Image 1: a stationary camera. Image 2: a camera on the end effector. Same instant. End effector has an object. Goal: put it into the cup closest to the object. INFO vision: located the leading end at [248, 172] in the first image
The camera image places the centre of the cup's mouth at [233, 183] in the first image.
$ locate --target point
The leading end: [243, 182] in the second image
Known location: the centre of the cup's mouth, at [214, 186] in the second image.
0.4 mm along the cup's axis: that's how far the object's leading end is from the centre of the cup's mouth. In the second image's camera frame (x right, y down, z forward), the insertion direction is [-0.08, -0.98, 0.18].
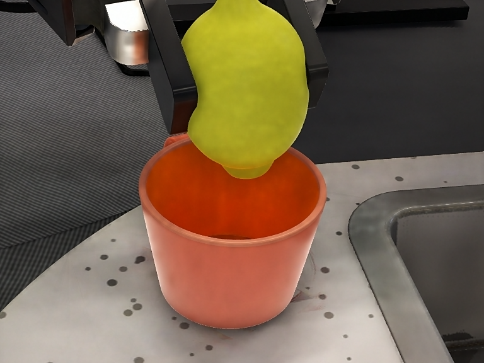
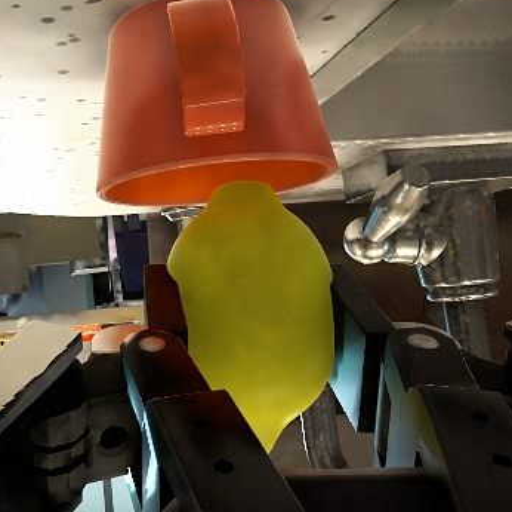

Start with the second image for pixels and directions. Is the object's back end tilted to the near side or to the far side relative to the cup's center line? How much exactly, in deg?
near side, 5°
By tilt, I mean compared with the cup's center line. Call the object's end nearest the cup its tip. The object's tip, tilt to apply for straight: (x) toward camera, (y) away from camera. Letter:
x
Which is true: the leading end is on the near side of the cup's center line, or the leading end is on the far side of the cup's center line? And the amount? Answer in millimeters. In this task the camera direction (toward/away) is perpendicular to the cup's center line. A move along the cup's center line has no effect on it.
near side, 2.7 mm
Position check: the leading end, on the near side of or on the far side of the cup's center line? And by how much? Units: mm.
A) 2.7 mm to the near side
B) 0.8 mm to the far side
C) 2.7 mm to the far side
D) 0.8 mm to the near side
A
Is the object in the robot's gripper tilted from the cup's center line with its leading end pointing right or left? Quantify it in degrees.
right, 4°
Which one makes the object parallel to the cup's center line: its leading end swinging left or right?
left
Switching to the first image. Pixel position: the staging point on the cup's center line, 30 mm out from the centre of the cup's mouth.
[237, 99]
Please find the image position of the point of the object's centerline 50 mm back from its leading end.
[238, 24]
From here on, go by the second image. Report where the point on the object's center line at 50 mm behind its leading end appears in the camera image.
[252, 401]
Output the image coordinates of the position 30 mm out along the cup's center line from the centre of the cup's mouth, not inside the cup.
[228, 310]
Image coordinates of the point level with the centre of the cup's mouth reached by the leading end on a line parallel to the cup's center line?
[242, 181]
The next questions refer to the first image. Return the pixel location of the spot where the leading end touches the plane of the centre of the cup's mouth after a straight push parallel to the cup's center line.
[248, 173]
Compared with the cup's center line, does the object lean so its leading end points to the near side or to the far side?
near side
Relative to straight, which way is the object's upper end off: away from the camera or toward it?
Its upper end is off away from the camera.
